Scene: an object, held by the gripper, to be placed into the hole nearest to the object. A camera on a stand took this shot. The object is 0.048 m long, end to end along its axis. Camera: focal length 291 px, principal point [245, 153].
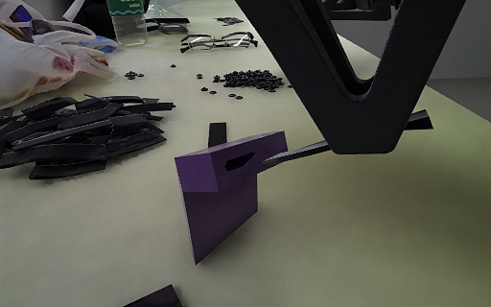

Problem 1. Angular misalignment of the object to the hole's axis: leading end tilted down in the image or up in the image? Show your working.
Leading end at [270, 160]
30 mm back along its center line: [358, 135]
If it were straight, that would be at [358, 151]
The difference has a component of 16.4 px up in the image
At about 3.61 px/mm, that's 16.4 / 3.61 = 4.5 mm
Its back end leans asin(4.5 / 30) = 9° that way, so its leading end points down in the image
=> down
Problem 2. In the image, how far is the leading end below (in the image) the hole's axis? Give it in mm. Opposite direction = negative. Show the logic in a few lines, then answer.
Leading end at [270, 160], hole at [241, 161]
Gap along the axis ≈ 13.5 mm
Pushed straight in, it lands at [241, 162]
Its miss has a component of 1.3 px down in the image
Scale that way ≈ 2.69 px/mm
Offset = 1.3 / 2.69 = 0.5 mm
=> 0.5
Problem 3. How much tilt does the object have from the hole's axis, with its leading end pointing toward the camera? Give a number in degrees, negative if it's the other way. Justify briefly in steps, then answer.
If it were straight, the object would be seen about 53° from end-on
It's seen about 59° from end-on
Its back end leans 59 - 53 = 6° away from the camera, so its leading end points toward the camera
=> 6
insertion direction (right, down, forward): [-0.75, 0.09, 0.66]
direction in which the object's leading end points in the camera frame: [-0.78, 0.24, 0.58]
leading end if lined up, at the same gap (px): [270, 158]
